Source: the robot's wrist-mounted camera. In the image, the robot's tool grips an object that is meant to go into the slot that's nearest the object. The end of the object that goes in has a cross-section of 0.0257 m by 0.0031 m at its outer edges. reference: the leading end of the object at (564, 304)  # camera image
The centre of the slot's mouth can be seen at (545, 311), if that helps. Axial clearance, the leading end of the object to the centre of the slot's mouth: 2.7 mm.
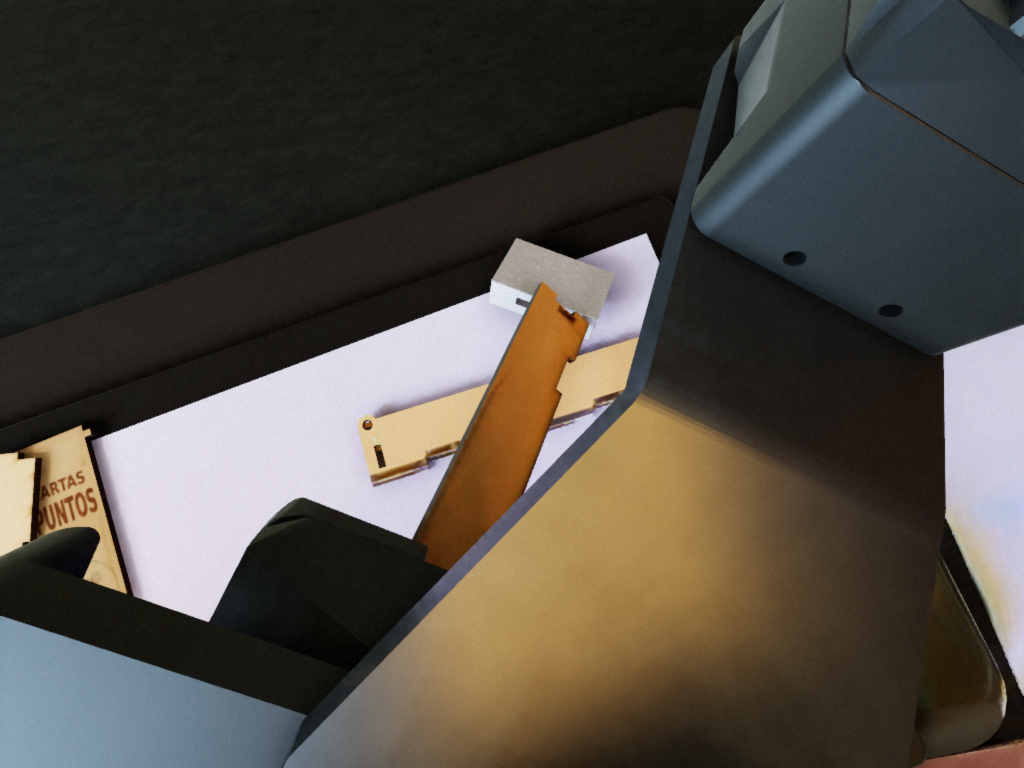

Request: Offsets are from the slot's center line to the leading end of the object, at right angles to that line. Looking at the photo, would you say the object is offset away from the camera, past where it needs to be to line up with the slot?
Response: No
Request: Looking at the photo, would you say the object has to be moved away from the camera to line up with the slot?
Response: Yes
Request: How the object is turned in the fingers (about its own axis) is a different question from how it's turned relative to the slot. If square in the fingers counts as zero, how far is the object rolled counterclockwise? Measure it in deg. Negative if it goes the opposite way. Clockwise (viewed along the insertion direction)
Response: -16
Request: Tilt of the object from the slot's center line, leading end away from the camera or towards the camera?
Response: Towards
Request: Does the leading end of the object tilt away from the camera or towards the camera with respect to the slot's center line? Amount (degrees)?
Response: Towards, 2°
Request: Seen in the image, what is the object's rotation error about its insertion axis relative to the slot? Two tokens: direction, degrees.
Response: clockwise 29
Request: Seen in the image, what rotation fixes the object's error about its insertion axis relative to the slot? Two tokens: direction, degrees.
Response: anticlockwise 29
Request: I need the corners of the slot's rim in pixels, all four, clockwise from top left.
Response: (516, 297), (577, 320), (574, 326), (515, 303)
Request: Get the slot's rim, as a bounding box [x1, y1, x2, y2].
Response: [515, 297, 577, 326]
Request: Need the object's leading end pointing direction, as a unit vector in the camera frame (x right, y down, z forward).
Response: [0.35, -0.76, 0.54]
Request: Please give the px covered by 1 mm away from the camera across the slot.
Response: 1.7
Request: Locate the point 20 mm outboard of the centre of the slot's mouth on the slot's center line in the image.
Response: (529, 345)
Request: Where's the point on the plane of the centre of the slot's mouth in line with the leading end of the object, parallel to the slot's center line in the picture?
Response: (566, 299)
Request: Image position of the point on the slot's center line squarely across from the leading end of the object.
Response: (543, 316)
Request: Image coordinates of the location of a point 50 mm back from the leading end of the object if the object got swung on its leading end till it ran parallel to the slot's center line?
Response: (520, 402)
